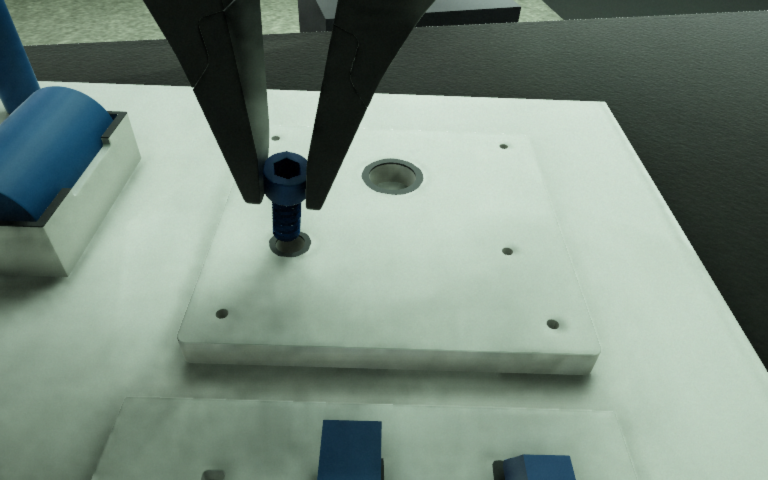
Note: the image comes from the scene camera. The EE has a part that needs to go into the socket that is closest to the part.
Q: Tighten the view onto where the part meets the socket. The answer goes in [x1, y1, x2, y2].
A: [210, 100, 380, 270]
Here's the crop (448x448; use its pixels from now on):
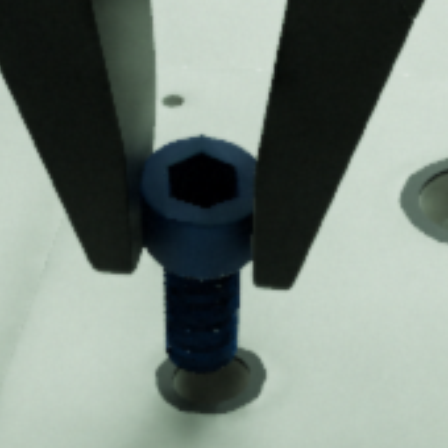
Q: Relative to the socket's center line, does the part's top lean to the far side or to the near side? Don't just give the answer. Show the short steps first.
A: If it were straight, the part would be seen about 49° from end-on
It's seen about 37° from end-on
Its top leans 49 - 37 = 12° to the near side, so its leading end points to the far side
Final answer: near side
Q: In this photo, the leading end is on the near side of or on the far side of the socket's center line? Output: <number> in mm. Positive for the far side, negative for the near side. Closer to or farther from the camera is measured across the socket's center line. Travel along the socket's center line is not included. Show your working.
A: Leading end at [201, 347], socket at [211, 377]
Gap along the axis ≈ 5.2 mm
Pushed straight in, it lands at [205, 381]
Its miss has a component of 3.5 px to the near side
Scale that way ≈ 5.67 px/mm
Offset = 3.5 / 5.67 = 0.6 mm
Final answer: -0.6
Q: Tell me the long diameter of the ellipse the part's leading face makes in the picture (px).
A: 73
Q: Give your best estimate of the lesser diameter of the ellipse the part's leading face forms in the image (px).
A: 57
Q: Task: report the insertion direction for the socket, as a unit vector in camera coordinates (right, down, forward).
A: [-0.03, 0.75, 0.67]
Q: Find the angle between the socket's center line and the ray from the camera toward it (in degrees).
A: 48
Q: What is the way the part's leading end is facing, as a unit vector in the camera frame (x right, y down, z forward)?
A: [-0.15, 0.58, 0.80]
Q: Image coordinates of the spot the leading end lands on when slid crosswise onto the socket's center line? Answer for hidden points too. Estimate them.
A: [207, 343]
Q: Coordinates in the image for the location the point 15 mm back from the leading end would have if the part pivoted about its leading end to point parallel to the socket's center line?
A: [189, 243]
